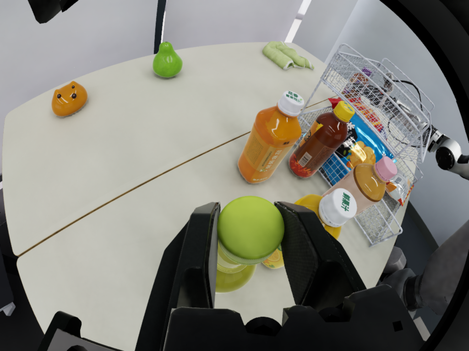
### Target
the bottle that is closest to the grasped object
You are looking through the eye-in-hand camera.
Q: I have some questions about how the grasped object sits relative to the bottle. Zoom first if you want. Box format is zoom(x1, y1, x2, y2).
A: zoom(180, 170, 300, 290)
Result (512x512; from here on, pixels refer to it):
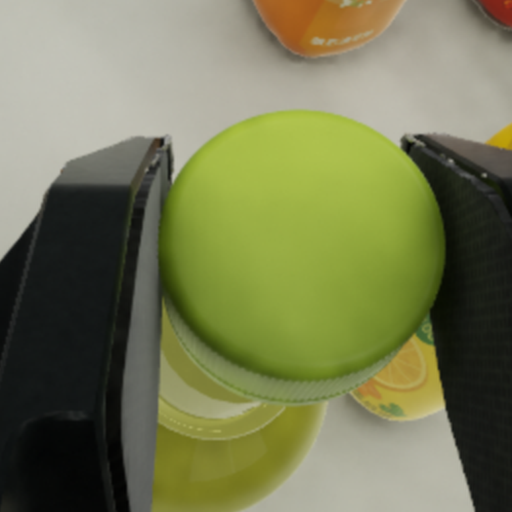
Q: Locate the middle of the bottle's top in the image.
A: [238, 322]
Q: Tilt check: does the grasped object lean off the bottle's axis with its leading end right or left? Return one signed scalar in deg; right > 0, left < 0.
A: 13
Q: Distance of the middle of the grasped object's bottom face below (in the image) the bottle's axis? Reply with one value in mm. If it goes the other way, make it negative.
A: 1.6
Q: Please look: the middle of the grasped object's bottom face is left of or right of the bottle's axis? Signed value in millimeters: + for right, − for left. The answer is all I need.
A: -0.6
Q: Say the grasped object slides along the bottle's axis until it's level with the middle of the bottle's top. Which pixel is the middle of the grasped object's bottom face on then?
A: [234, 332]
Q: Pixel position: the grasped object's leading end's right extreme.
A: [414, 280]
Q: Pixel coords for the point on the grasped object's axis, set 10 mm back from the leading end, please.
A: [297, 258]
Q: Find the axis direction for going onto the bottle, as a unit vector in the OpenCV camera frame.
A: [-0.24, 0.53, 0.81]
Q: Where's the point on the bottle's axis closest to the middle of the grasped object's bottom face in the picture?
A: [294, 270]
